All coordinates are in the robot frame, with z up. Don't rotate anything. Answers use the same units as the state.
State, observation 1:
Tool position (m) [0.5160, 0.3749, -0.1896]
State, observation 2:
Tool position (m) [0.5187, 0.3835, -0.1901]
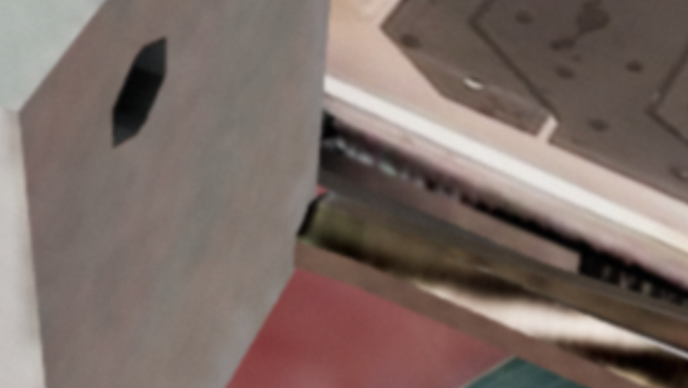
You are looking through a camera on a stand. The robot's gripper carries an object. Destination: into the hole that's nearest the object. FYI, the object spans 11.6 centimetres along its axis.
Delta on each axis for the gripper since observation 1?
[0.0027, 0.0086, -0.0005]
